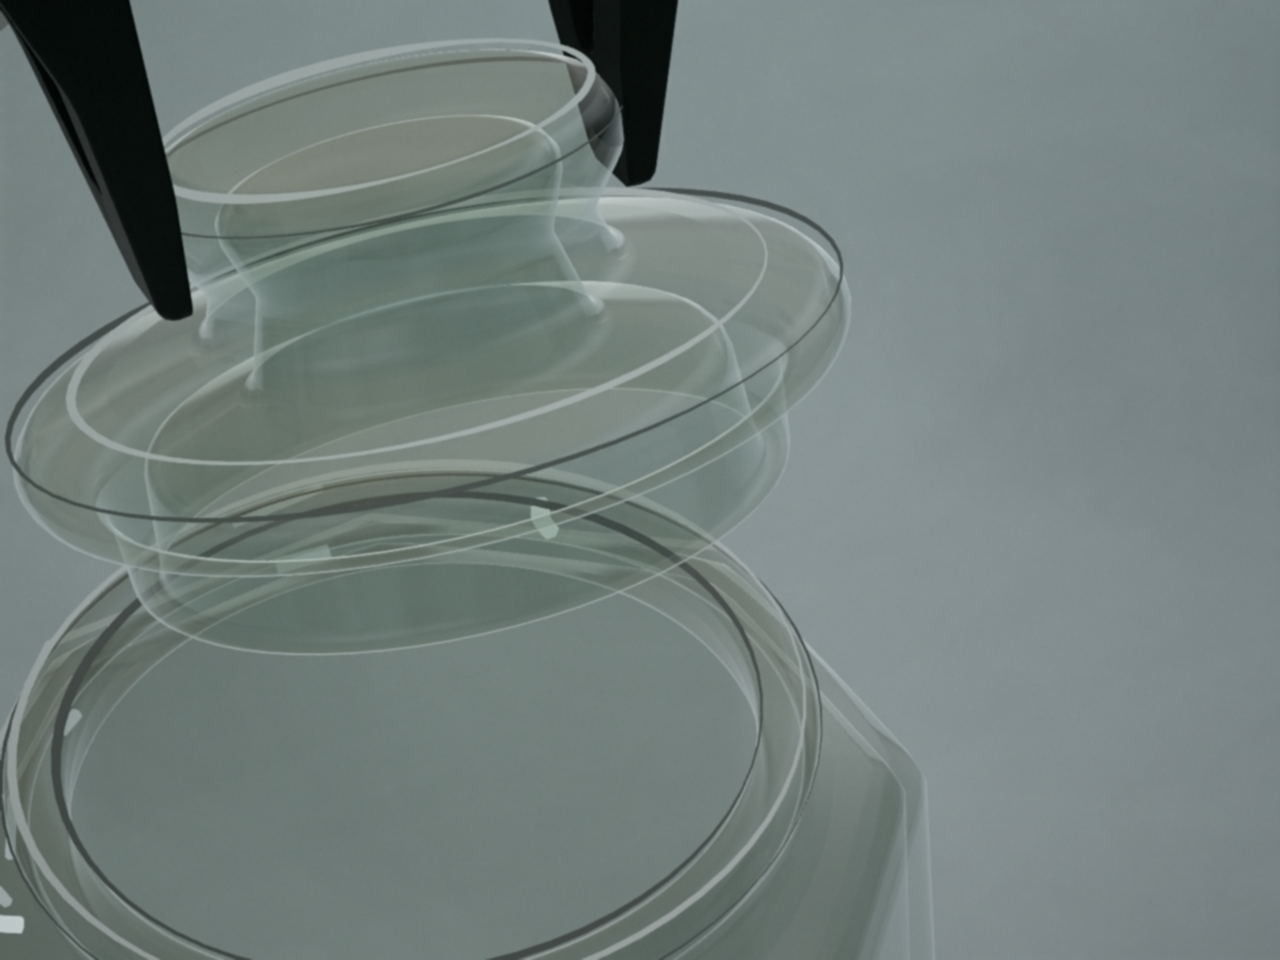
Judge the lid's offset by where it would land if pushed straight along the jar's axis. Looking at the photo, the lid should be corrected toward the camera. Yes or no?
Yes

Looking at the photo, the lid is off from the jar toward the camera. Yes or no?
No

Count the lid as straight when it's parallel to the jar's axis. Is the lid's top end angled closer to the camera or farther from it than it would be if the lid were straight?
It's angled farther from the camera.

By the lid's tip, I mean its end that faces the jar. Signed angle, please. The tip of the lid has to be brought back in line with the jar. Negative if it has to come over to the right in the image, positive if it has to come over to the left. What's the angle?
6°

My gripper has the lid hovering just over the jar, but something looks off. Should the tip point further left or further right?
Further left.

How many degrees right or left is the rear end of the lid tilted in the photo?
6° left.

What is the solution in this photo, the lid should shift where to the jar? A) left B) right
A

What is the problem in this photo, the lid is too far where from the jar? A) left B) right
B
